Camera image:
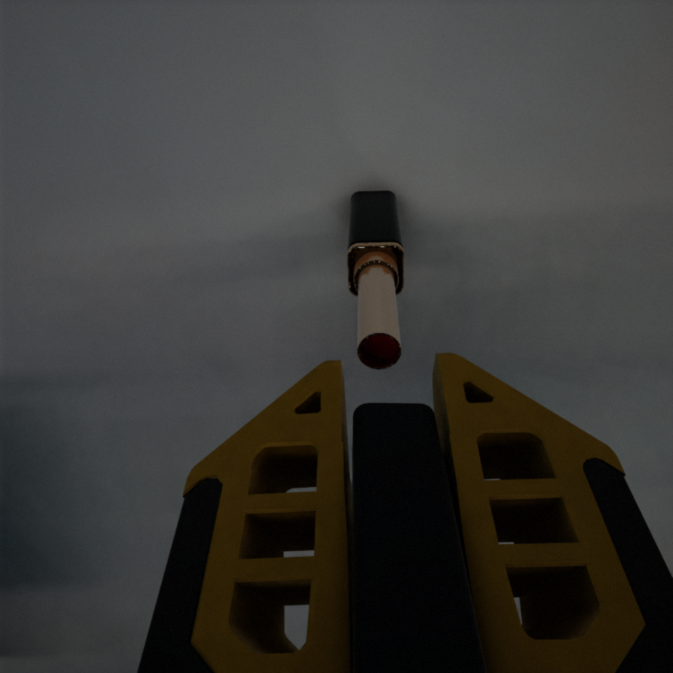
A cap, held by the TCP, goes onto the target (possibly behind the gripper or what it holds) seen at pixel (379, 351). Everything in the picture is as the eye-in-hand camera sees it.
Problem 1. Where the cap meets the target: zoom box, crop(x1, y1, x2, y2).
crop(180, 240, 510, 570)
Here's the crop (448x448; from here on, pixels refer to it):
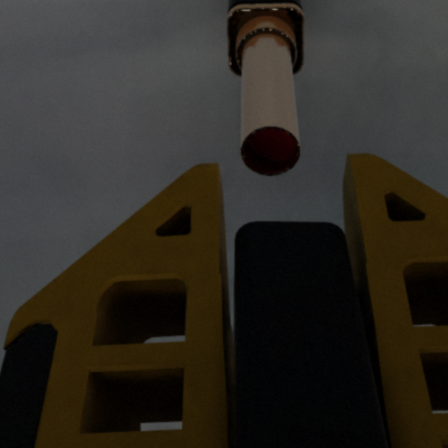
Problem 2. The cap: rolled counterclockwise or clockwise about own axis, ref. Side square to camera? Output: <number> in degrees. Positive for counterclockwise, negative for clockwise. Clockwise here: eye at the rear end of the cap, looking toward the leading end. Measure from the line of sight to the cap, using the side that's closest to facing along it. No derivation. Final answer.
-7
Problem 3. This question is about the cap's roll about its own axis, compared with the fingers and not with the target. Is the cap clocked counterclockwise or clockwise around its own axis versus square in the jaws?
clockwise
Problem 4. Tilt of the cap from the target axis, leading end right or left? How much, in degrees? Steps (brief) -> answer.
Leading end at x=288, y=266
20 mm back along its center line: x=299, y=376
If it were straight, that would be at x=296, y=381
The difference has a component of 3.4 px right
At about 8.72 px/mm, that's 3.4 / 8.72 = 0.4 mm
Its rear end leans asin(0.4 / 20) = 1° that way, so its leading end points left
Answer: left, 1°
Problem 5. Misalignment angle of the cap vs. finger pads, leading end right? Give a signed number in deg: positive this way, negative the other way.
0
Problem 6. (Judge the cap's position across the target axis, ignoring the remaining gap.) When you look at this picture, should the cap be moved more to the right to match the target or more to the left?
left
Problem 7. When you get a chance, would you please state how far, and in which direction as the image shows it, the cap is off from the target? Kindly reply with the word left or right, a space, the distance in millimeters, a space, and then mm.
right 1.7 mm
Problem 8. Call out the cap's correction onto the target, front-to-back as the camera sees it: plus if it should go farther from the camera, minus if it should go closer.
-6.1 mm
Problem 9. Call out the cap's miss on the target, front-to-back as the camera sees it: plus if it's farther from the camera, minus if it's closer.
+6.1 mm
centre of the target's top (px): x=270, y=151
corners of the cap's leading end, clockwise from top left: x=235, y=220, x=347, y=222, x=338, y=308, x=233, y=306
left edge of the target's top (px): x=240, y=153
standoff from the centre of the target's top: 19.4 mm
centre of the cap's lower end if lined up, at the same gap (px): x=273, y=231
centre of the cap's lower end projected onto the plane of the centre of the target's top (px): x=283, y=183
